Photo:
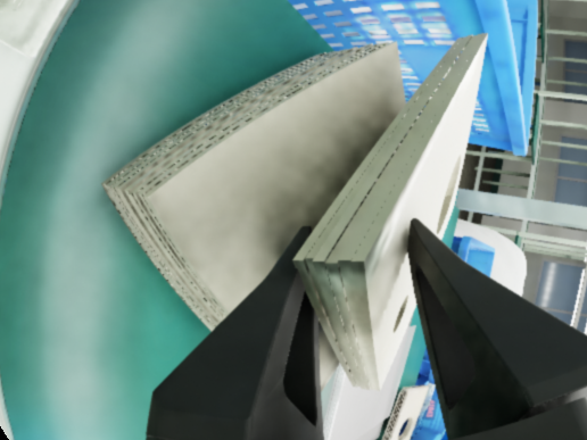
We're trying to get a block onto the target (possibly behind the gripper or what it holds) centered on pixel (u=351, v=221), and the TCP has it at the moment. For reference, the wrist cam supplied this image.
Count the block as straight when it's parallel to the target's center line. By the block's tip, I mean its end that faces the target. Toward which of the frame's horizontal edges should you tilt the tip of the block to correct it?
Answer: Toward the bottom edge
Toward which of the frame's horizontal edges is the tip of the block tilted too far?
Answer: Toward the top edge
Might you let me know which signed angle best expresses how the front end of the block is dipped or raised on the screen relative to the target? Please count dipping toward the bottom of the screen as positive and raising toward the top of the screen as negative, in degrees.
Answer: -5.6°
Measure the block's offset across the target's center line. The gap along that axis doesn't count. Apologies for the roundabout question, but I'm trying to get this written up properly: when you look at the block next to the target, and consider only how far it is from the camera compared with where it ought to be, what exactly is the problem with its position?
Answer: It's too far from the camera
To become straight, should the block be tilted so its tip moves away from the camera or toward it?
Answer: It should be tilted so its tip moves away from the camera.
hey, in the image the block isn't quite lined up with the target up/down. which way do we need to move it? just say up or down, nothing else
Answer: down
